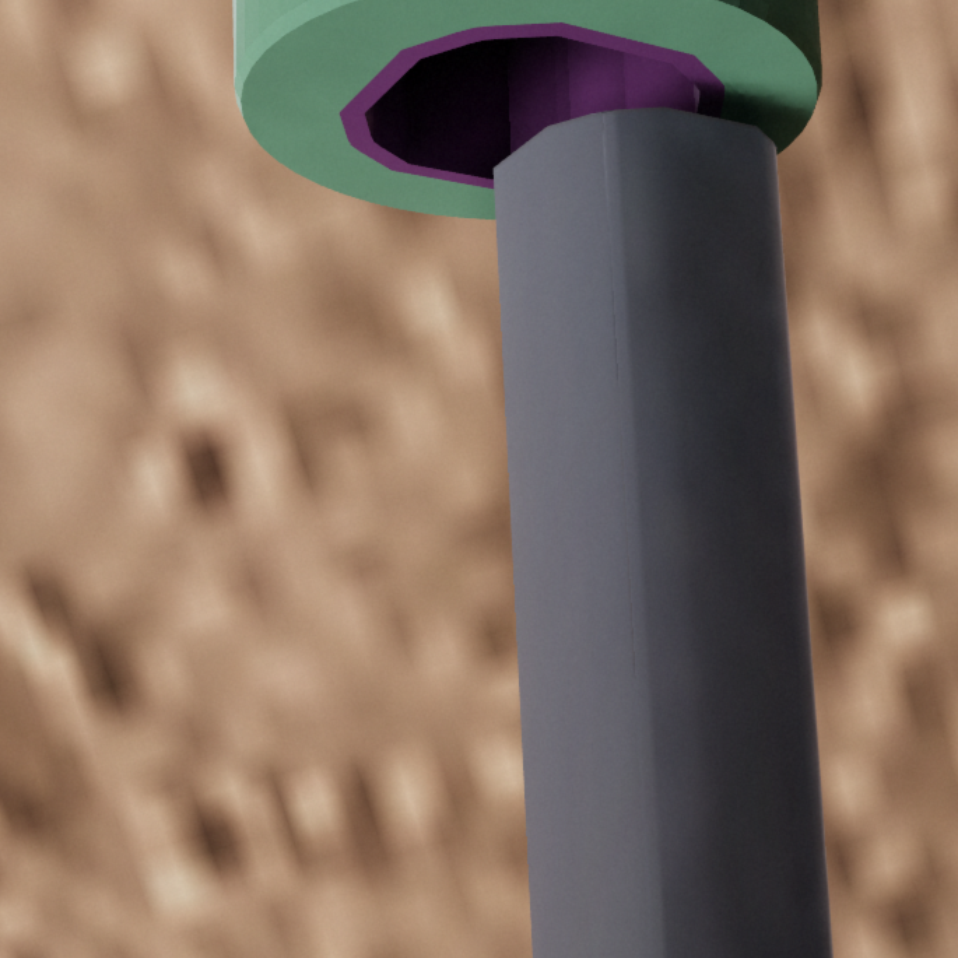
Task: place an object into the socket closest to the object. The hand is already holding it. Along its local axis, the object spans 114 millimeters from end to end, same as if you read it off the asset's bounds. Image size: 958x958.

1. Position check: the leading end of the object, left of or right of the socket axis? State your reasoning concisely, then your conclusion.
Leading end at (633, 168), socket at (532, 116)
Gap along the axis ≈ 1.4 mm
Pushed straight in, it lands at (632, 138)
Its miss has a component of 98.6 px right
Scale that way ≈ 23.18 px/mm
Offset = 98.6 / 23.18 = 4.3 mm
Final answer: right
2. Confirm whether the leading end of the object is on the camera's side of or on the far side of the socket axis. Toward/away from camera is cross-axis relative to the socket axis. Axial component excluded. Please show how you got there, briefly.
Leading end at (633, 168), socket at (532, 116)
Gap along the axis ≈ 1.4 mm
Pushed straight in, it lands at (632, 138)
Its miss has a component of 25.0 px away from the camera
Scale that way ≈ 9.65 px/mm
Offset = 25.0 / 9.65 = 2.6 mm
Final answer: far side
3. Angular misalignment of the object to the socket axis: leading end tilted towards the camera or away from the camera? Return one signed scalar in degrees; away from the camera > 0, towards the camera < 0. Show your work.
If it were straight, the object would be seen about 68° from end-on
It's seen about 68° from end-on
Its back end leans 68 - 68 = 0°
Final answer: 0
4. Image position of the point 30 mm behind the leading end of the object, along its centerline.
(675, 858)
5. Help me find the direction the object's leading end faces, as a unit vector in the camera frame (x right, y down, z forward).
[-0.06, -0.99, 0.12]
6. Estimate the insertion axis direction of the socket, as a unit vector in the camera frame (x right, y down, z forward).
[-0.05, -0.99, 0.13]
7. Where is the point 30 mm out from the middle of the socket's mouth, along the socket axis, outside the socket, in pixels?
(562, 829)
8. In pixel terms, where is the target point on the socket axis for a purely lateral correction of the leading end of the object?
(534, 148)
